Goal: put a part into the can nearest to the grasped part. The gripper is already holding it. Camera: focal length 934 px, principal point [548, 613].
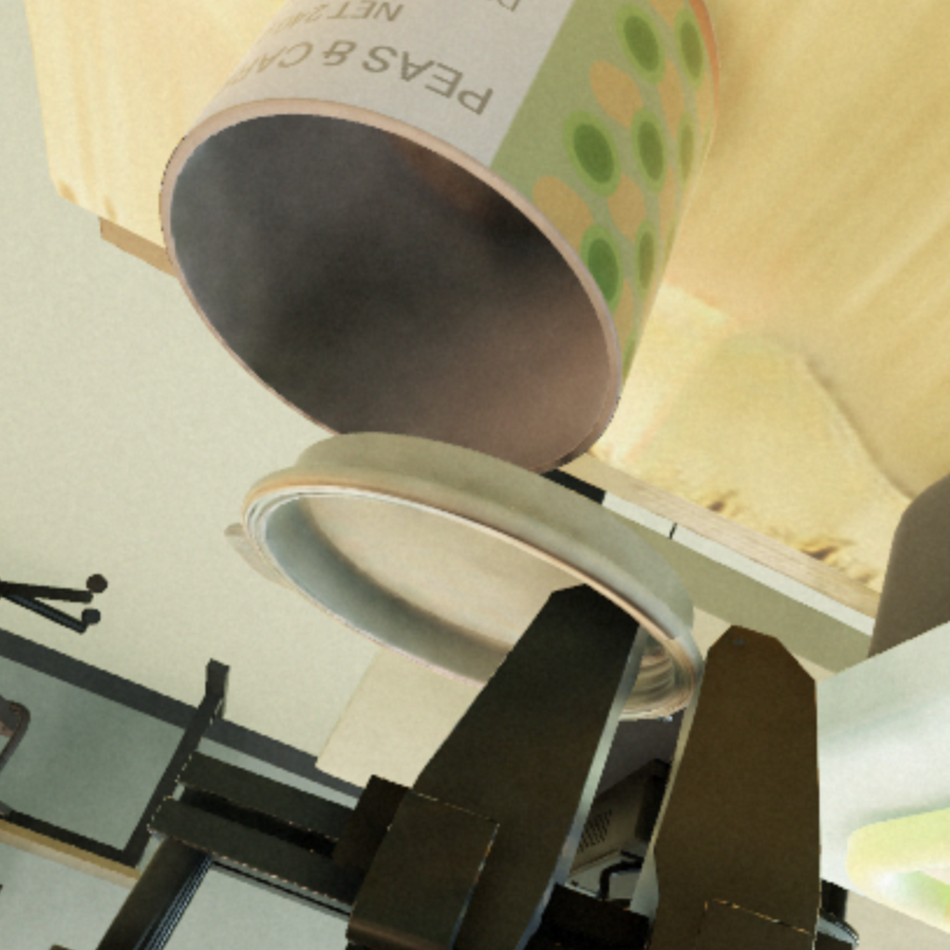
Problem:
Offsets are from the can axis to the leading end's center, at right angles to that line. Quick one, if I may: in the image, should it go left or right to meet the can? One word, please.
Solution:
left
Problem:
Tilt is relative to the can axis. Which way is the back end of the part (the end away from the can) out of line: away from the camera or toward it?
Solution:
Away from the camera
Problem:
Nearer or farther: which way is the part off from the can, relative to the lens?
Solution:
Farther
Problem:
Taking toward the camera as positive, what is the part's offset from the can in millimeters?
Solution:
-12 mm
